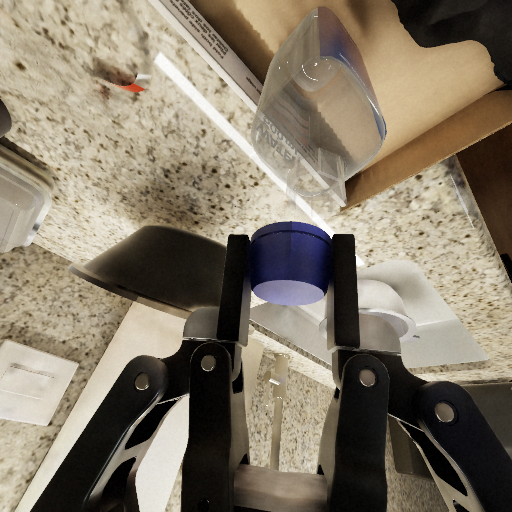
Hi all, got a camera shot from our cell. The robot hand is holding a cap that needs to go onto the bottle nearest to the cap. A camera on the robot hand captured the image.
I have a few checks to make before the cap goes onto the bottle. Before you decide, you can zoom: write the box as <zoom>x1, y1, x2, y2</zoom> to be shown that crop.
<zoom>190, 130, 380, 320</zoom>
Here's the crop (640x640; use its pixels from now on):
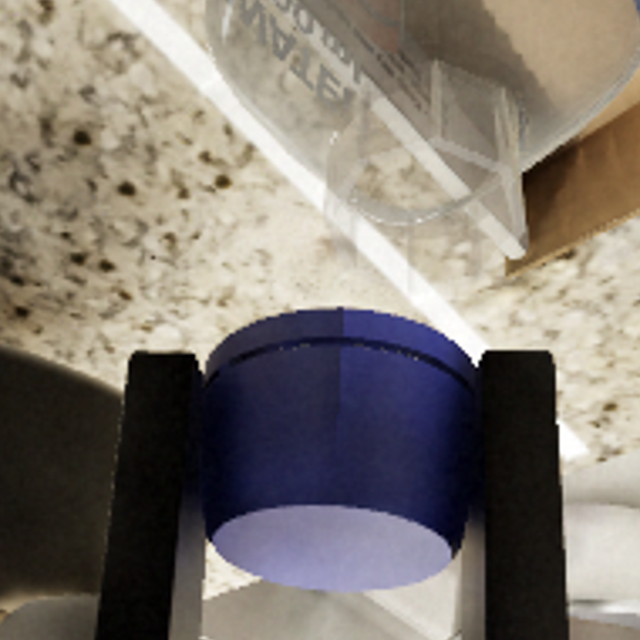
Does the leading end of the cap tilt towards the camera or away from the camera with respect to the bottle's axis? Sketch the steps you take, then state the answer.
Leading end at [338, 379]
20 mm back along its center line: [329, 539]
If it were straight, that would be at [327, 524]
The difference has a component of 17.3 px away from the camera
At about 5.07 px/mm, that's 17.3 / 5.07 = 3.4 mm
Its rear end leans asin(3.4 / 20) = 10° that way, so its leading end points towards the camera
Answer: towards
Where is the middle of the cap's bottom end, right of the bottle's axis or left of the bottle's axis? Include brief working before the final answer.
Leading end at [338, 379], bottle at [422, 224]
Gap along the axis ≈ 25.2 mm
Pushed straight on, it lands at [348, 238]
Its miss has a component of 73.9 px left
Scale that way ≈ 7.7 px/mm
Offset = 73.9 / 7.7 = 9.6 mm
Answer: left
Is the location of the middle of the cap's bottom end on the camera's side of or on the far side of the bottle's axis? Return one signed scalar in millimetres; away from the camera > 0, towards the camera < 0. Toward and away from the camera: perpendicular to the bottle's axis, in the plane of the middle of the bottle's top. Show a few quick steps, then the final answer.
Leading end at [338, 379], bottle at [422, 224]
Gap along the axis ≈ 25.2 mm
Pushed straight on, it lands at [348, 238]
Its miss has a component of 14.0 px away from the camera
Scale that way ≈ 5.97 px/mm
Offset = 14.0 / 5.97 = 2.3 mm
Answer: 2.3
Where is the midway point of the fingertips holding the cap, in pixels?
[335, 384]
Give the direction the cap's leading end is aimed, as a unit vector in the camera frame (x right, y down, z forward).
[0.10, -0.88, 0.47]
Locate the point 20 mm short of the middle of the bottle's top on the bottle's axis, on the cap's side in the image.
[423, 335]
